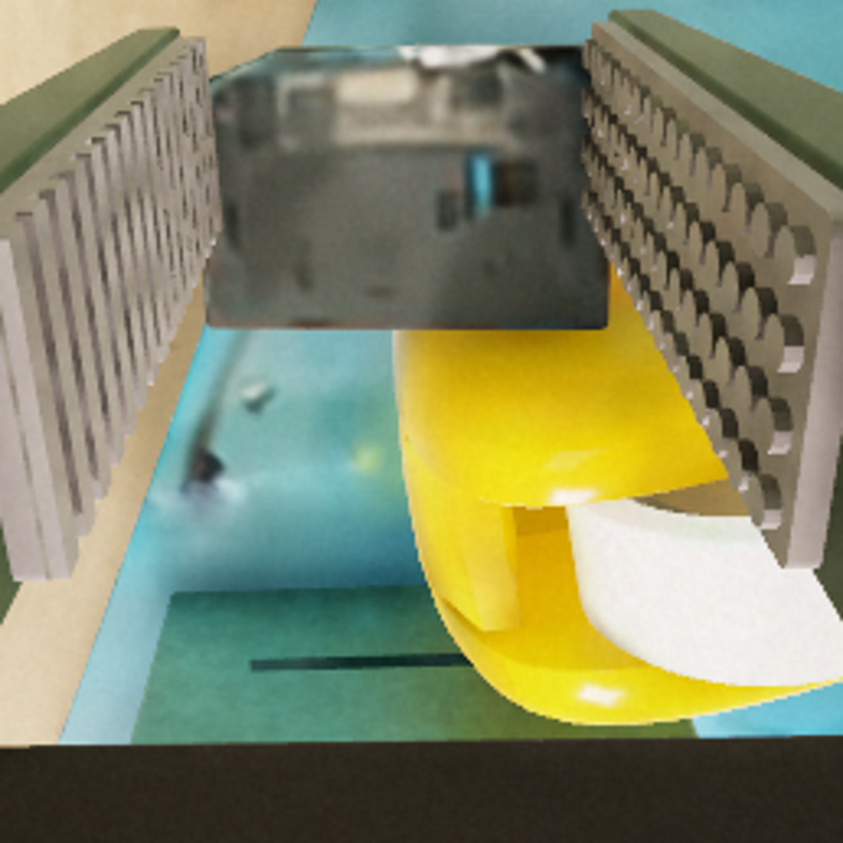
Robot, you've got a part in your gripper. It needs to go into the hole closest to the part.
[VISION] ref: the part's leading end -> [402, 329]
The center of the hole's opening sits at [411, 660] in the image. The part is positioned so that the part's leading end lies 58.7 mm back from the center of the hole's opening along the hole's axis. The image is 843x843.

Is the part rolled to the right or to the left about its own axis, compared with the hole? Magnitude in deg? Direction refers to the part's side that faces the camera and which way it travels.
Left, 7°

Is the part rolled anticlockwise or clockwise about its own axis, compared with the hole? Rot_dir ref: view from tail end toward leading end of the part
Clockwise

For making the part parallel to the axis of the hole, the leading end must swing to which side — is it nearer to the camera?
No

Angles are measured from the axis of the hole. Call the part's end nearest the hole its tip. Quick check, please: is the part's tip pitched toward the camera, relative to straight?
Yes

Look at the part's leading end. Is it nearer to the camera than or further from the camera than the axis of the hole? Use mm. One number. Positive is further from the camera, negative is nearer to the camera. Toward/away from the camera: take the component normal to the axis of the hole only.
-11.9

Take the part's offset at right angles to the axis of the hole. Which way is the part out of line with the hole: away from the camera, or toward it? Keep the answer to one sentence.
It is out of line toward the camera.

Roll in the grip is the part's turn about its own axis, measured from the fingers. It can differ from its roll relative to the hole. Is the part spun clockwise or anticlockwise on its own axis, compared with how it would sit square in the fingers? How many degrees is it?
Clockwise, 6°
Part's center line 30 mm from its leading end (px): [392, 72]
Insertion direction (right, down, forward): [0.04, 0.93, 0.36]
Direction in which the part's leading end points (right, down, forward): [0.05, 0.96, 0.26]
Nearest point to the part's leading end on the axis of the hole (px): [400, 293]
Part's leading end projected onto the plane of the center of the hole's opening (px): [414, 719]
